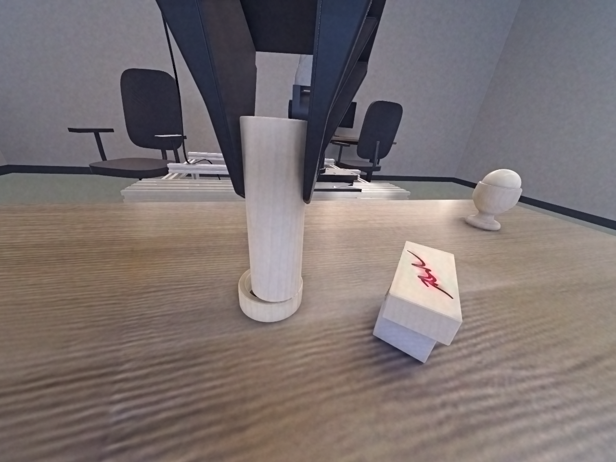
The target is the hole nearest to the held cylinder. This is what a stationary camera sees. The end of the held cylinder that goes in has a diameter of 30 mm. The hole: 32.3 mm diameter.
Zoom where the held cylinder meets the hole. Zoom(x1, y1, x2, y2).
zoom(100, 110, 380, 390)
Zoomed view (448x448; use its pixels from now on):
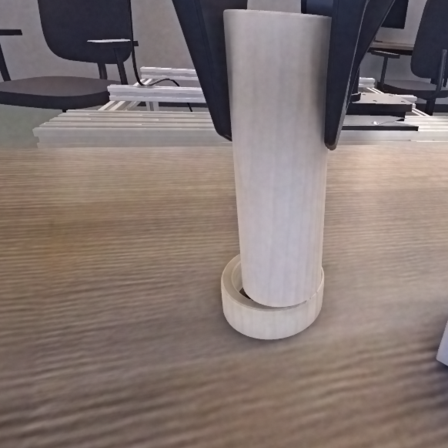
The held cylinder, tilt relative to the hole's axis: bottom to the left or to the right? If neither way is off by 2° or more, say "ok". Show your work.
Bottom at (282, 278)
50 mm back along its center line: (281, 157)
If it were straight, that would be at (284, 157)
The difference has a component of 2.6 px to the left
At about 3.11 px/mm, that's 2.6 / 3.11 = 0.8 mm
Its upper end leans asin(0.8 / 50) = 1° that way, so its bottom points to the right
=> ok
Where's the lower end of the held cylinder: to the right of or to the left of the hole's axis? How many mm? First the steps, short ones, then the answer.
Bottom at (282, 278), hole at (274, 272)
Gap along the axis ≈ 4.3 mm
Pushed straight in, it lands at (282, 287)
Its miss has a component of 8.1 px to the right
Scale that way ≈ 2.5 px/mm
Offset = 8.1 / 2.5 = 3.2 mm
=> Right, 3.2 mm
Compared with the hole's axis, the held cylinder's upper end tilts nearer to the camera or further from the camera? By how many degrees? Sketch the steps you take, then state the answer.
Bottom at (282, 278)
50 mm back along its center line: (281, 157)
If it were straight, that would be at (284, 157)
The difference has a component of 0.6 px further from the camera
At about 1.09 px/mm, that's 0.6 / 1.09 = 0.6 mm
Its upper end leans asin(0.6 / 50) = 1° that way, so its bottom points nearer to the camera
=> Further, 1°
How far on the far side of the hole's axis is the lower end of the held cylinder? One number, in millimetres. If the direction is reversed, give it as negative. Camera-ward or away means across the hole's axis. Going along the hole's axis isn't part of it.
-8.9
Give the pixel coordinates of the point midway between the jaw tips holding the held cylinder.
(280, 141)
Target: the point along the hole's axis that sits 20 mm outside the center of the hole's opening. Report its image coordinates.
(274, 232)
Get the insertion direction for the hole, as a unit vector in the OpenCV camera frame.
[-0.08, 0.89, 0.44]
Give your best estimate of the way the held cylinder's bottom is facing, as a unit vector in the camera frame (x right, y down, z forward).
[-0.06, 0.90, 0.43]
